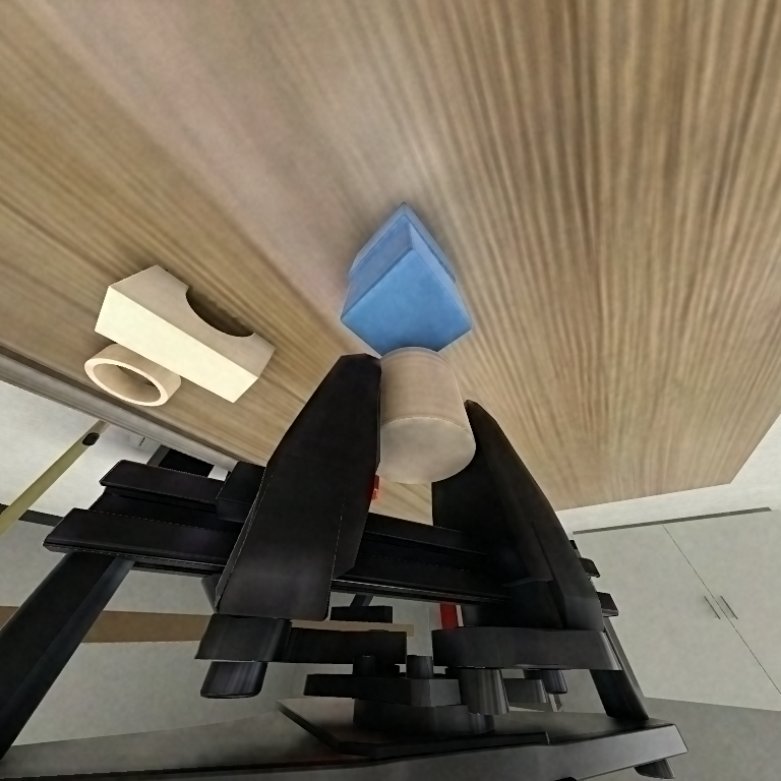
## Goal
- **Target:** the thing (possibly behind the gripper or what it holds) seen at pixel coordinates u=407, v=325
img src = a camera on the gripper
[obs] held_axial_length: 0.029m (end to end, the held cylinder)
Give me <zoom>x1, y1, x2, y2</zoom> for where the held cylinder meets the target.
<zoom>210, 200, 560, 550</zoom>
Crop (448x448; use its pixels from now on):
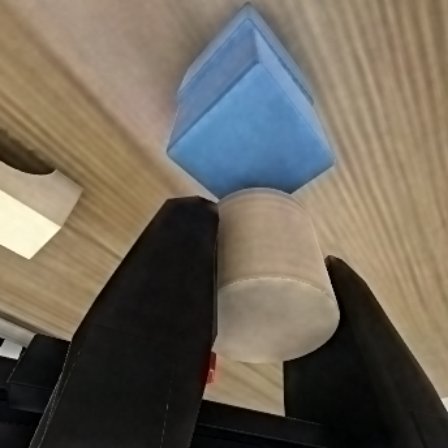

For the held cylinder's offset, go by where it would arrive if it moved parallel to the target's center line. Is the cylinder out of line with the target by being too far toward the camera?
No

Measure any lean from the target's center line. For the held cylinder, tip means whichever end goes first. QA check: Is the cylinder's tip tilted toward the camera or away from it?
The tip is tilted 5° away from the camera.

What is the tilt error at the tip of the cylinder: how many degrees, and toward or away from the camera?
5° away from the camera
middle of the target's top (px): [251, 159]
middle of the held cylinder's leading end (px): [256, 233]
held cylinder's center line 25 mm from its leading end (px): [263, 309]
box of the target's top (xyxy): [162, 59, 340, 225]
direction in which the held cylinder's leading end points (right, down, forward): [0.01, -0.66, 0.76]
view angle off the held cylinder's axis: 39°
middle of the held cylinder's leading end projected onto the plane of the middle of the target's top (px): [255, 223]
